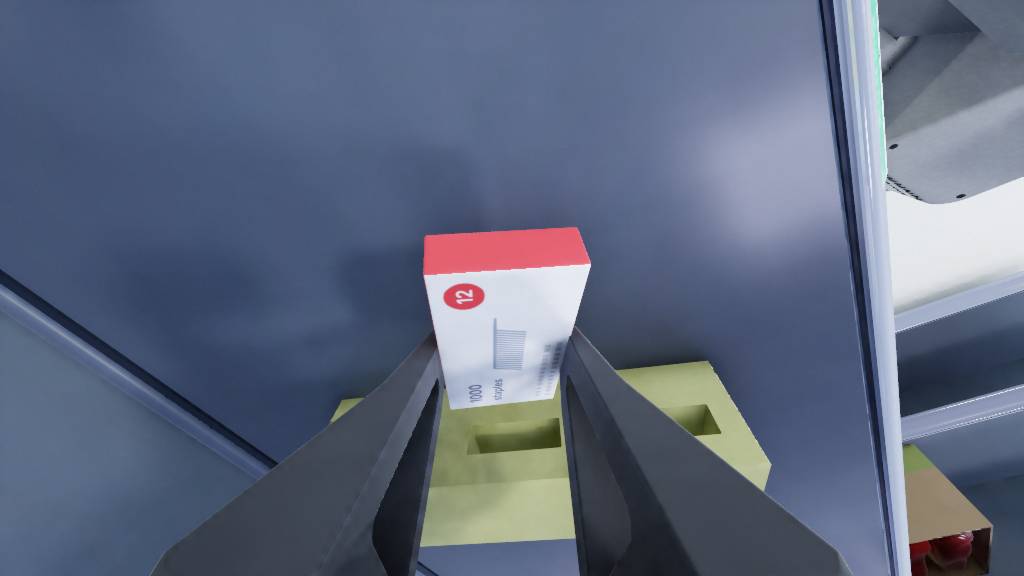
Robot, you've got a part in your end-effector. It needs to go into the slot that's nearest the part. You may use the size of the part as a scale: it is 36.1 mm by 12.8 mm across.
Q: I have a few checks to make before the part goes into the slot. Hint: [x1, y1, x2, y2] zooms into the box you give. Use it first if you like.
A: [330, 140, 670, 480]
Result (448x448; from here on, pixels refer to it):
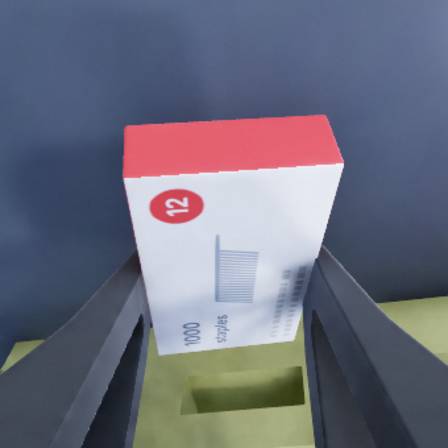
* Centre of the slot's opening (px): (242, 389)
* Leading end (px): (224, 326)
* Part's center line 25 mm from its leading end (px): (226, 277)
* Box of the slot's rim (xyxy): [179, 365, 305, 415]
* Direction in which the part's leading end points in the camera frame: [-0.04, 0.66, 0.75]
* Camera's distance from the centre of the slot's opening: 15.9 cm
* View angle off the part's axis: 26°
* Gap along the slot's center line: 27.2 mm
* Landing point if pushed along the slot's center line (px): (242, 390)
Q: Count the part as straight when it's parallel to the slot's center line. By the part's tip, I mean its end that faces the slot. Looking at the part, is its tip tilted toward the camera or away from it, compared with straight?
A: away
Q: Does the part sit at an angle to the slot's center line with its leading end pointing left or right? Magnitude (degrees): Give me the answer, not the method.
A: Left, 8°
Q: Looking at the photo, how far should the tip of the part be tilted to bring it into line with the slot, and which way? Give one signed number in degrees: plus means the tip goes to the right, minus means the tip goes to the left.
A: 8°
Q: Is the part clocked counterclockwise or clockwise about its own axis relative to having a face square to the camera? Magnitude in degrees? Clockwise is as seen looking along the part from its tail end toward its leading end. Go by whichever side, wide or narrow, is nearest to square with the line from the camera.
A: Counterclockwise, 9°
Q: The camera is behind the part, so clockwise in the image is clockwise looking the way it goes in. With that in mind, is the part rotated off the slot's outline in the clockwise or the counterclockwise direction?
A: It's rotated off in the counterclockwise direction.
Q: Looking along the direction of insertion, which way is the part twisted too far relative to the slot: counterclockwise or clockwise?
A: counterclockwise
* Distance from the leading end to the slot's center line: 0.3 mm
